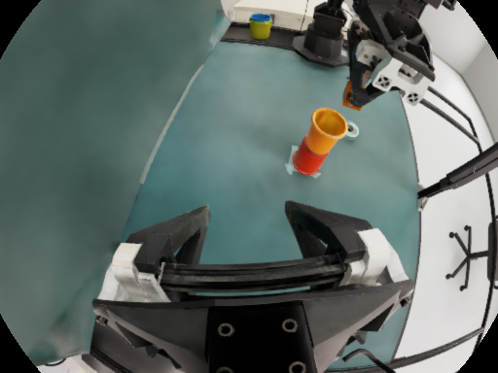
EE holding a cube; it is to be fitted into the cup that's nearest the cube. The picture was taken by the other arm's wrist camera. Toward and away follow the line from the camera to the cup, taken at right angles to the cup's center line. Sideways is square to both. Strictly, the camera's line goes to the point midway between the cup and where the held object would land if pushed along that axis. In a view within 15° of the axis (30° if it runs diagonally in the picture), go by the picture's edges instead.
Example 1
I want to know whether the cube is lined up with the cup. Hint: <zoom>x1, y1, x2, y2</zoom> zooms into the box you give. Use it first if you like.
<zoom>280, 70, 380, 170</zoom>
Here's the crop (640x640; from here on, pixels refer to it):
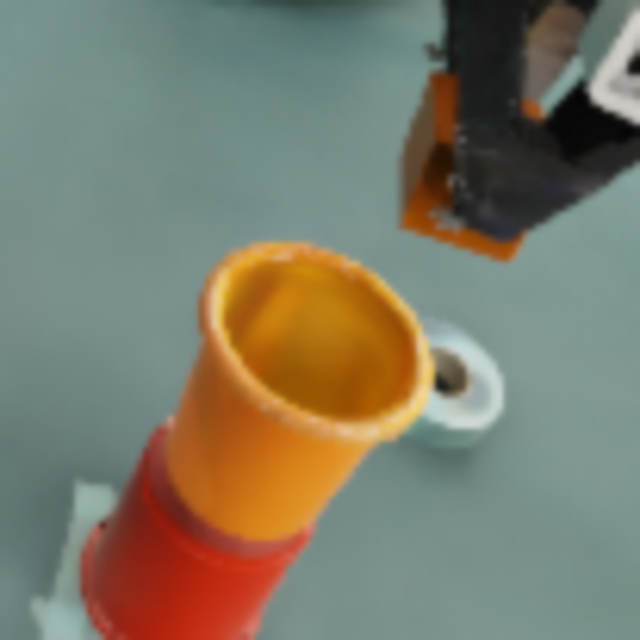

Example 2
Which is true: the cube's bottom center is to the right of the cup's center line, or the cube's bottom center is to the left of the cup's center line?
Right

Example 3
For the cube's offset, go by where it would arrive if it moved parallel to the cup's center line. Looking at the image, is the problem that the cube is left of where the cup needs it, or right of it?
It's right of it.

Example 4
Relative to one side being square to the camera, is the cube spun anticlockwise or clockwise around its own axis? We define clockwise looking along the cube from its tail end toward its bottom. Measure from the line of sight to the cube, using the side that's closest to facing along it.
Anticlockwise
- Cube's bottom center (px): (454, 208)
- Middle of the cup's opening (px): (321, 331)
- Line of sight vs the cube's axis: 52°
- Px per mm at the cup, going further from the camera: 2.9
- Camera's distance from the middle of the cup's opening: 30.2 cm
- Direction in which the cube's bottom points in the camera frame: [0.08, 0.36, 0.93]
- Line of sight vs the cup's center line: 45°
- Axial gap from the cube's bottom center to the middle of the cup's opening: 50 mm
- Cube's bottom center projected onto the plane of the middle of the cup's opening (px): (370, 346)
